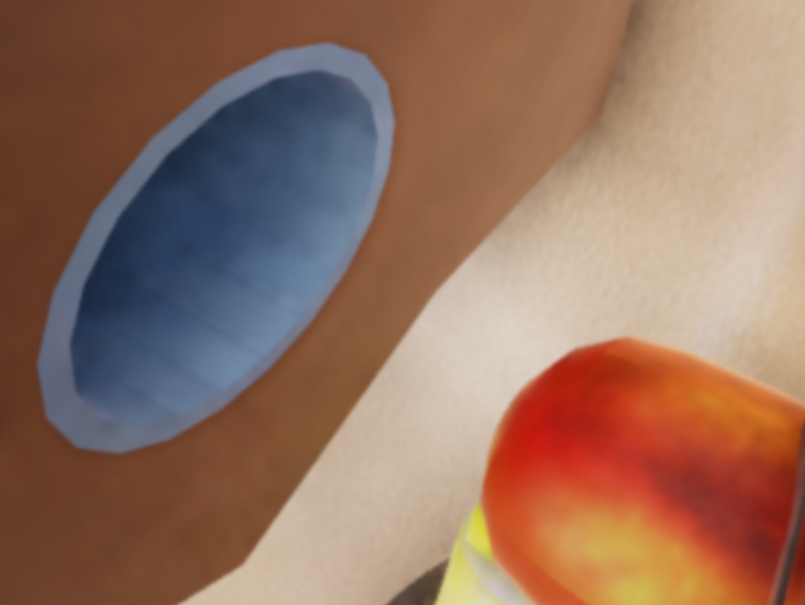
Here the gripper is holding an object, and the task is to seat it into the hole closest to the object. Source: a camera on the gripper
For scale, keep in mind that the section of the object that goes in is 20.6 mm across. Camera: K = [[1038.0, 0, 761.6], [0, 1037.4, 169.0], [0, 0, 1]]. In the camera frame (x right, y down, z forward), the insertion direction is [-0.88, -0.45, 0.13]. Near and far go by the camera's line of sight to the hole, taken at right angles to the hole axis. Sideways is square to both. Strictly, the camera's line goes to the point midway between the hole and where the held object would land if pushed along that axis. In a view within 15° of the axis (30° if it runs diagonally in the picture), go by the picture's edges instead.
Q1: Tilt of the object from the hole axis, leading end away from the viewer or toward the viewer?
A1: away
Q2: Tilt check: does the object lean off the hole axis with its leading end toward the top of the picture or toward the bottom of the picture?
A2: up
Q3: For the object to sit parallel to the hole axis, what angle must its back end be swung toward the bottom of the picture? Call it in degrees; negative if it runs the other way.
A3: -2
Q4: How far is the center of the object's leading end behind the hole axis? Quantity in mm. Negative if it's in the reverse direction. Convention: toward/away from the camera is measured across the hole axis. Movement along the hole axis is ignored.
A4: 15
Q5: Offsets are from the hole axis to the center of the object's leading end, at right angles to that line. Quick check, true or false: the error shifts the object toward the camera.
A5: False
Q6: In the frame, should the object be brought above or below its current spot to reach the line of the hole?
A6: Above
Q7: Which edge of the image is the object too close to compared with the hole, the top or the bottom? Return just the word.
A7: bottom
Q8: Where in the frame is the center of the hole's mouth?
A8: (246, 247)
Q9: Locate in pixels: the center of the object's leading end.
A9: (517, 413)
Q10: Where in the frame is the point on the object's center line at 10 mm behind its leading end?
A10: (641, 489)
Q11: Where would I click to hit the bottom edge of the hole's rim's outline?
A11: (117, 425)
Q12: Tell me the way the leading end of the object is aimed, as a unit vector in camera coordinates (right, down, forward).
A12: [-0.87, -0.46, 0.19]
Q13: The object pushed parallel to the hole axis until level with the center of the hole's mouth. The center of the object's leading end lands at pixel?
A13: (334, 310)
